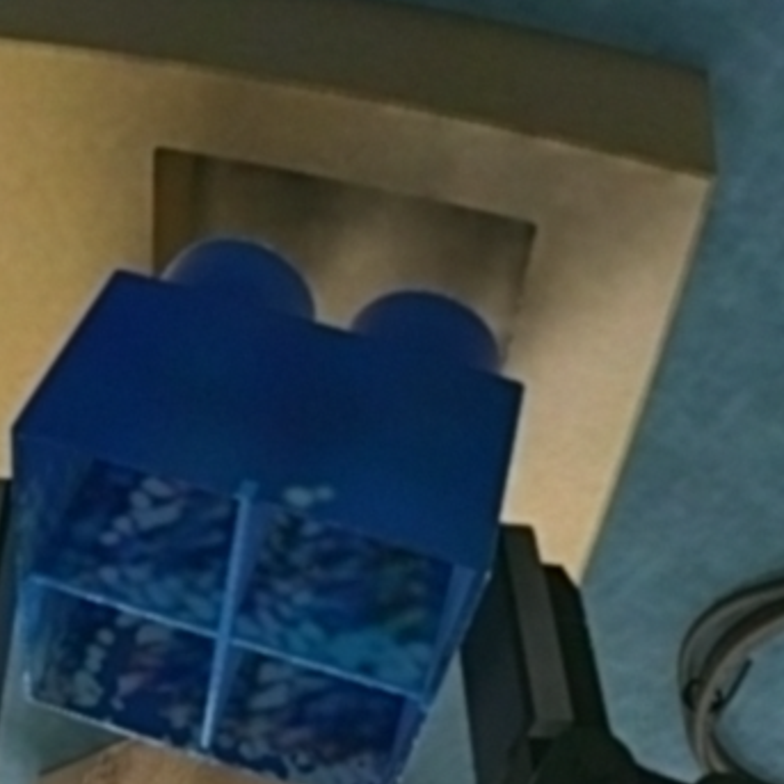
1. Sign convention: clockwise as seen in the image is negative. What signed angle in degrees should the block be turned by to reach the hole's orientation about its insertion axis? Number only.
4
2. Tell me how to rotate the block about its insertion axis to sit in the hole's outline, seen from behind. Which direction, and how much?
Counterclockwise, 4 degrees
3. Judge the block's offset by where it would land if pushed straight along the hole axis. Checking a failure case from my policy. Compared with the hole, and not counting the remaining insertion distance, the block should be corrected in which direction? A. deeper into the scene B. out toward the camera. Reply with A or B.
B
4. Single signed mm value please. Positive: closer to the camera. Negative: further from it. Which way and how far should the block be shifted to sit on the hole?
1.6
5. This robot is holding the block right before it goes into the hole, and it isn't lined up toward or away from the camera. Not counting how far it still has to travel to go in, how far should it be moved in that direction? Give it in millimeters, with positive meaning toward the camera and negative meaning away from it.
+1.6 mm
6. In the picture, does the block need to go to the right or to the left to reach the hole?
It needs to go to the left.
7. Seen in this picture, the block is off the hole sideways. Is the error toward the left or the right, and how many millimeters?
Toward the right, 3.0 mm
